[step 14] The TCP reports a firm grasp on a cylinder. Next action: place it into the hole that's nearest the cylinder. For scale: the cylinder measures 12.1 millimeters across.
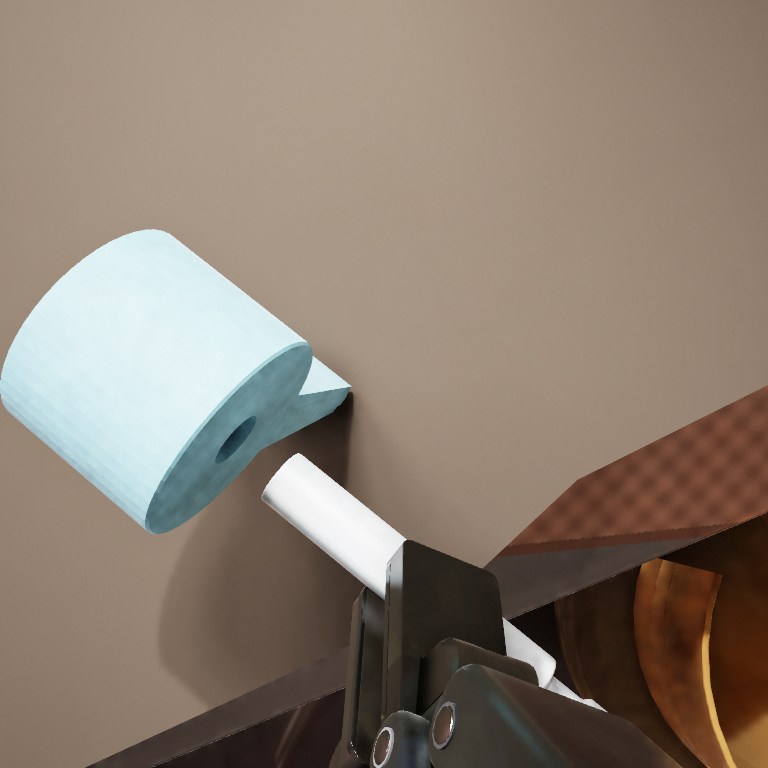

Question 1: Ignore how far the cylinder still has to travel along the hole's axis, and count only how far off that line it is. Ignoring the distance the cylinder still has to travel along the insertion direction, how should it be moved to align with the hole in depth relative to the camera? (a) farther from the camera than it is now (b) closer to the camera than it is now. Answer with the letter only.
a
